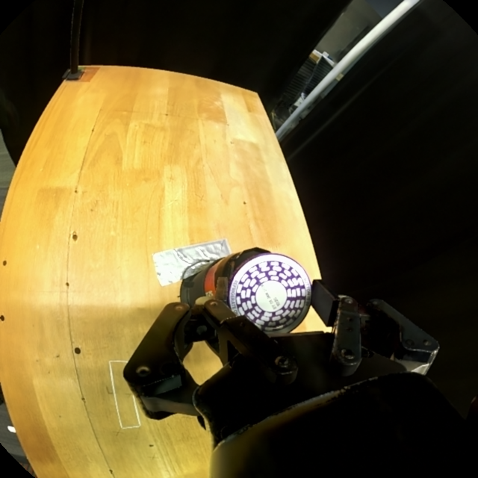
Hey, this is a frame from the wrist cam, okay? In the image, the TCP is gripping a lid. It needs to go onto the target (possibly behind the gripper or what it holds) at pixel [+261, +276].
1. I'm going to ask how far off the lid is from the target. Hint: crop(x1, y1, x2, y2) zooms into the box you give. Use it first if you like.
crop(120, 230, 310, 420)
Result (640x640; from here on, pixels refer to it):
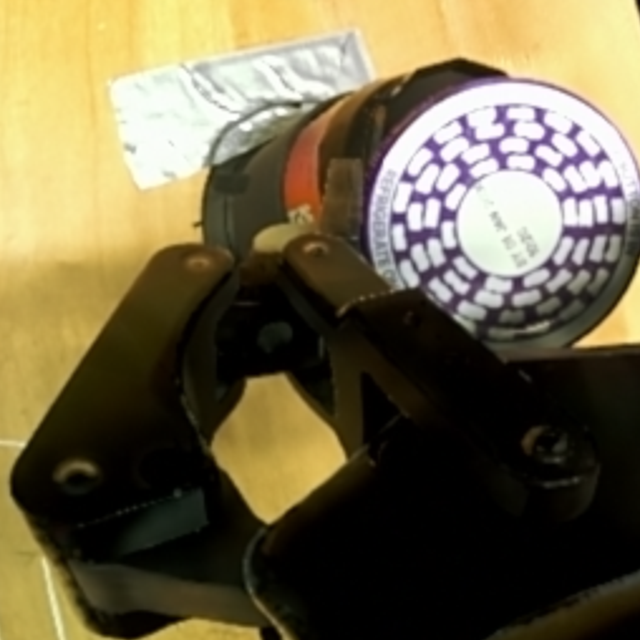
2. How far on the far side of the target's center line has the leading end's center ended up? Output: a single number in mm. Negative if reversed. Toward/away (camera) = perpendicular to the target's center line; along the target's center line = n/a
-20.0
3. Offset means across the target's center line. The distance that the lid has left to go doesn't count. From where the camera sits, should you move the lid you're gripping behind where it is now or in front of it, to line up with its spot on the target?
Behind
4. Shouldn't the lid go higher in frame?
Yes
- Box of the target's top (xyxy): [380, 56, 558, 260]
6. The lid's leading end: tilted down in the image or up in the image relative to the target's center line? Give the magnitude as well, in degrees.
Up, 6°
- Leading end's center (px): [503, 220]
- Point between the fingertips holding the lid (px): [501, 189]
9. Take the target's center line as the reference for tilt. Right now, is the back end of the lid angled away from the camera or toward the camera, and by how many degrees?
Toward the camera, 25 degrees
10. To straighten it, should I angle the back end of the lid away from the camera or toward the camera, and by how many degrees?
Away from the camera, 25 degrees
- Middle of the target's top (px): [476, 156]
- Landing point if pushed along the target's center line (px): [437, 236]
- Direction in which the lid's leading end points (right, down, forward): [-0.06, 0.15, 0.99]
